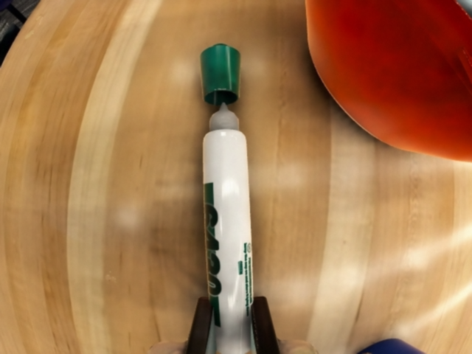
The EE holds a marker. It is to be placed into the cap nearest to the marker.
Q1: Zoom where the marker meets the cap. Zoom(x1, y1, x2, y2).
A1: zoom(150, 80, 310, 240)
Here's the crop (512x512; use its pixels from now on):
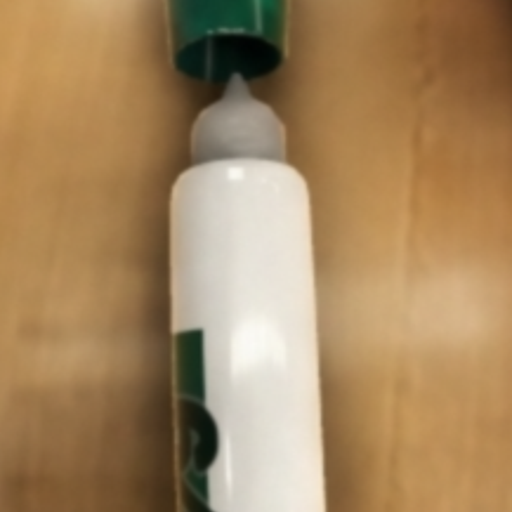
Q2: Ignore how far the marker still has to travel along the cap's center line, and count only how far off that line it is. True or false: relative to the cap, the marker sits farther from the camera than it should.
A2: True
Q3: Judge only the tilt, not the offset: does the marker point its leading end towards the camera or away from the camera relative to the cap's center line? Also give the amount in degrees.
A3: away, 1°
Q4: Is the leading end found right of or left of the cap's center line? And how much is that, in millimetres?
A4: right, 1 mm
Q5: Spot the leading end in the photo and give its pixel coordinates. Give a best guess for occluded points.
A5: (236, 75)
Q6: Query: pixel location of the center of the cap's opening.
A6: (228, 59)
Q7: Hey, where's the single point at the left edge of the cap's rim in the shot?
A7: (175, 62)
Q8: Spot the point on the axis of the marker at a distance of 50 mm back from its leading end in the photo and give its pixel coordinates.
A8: (249, 461)
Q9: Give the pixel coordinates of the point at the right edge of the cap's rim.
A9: (281, 58)
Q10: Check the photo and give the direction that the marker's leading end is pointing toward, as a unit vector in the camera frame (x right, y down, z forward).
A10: [-0.04, -0.99, 0.13]
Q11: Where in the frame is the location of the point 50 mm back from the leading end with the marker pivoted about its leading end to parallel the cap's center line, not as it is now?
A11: (250, 460)
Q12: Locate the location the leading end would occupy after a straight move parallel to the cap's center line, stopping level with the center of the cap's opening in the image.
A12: (236, 66)
